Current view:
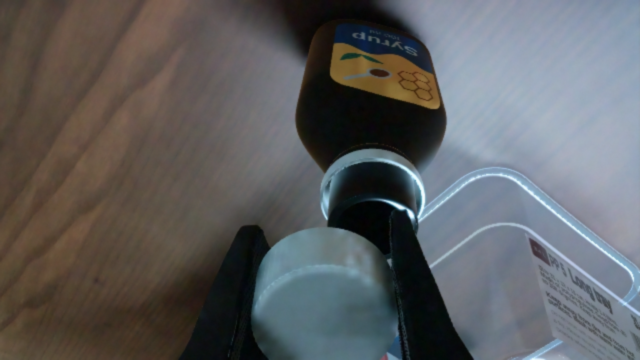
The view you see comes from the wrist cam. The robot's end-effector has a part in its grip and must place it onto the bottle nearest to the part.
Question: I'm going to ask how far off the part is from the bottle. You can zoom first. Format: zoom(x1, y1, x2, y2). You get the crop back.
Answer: zoom(160, 10, 510, 360)
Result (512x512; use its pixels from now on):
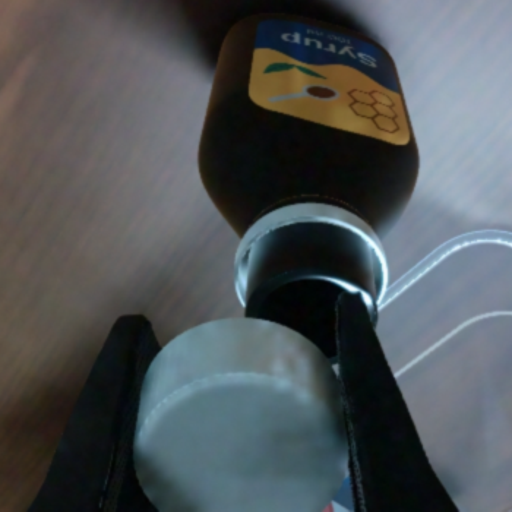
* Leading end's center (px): (240, 404)
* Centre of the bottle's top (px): (310, 321)
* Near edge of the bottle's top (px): (313, 266)
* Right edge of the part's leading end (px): (341, 404)
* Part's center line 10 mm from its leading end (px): (240, 445)
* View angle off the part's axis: 36°
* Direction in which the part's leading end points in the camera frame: [0.01, -0.43, 0.90]
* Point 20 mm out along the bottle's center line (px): (312, 399)
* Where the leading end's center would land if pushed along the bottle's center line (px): (249, 286)
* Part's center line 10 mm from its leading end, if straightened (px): (236, 455)
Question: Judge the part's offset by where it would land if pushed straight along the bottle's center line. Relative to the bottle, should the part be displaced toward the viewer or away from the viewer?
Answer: Away from the viewer
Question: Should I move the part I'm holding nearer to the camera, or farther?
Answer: I should move it farther.
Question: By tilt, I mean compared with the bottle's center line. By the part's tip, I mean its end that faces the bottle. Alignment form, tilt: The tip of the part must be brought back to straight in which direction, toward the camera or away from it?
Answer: The tip must be brought back 10° toward the camera.
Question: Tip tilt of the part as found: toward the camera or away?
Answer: As found, the tip is tilted 10° away from the camera.
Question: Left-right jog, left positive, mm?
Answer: -11.3 mm
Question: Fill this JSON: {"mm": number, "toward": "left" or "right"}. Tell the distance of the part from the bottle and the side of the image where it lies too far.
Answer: {"mm": 11.3, "toward": "left"}
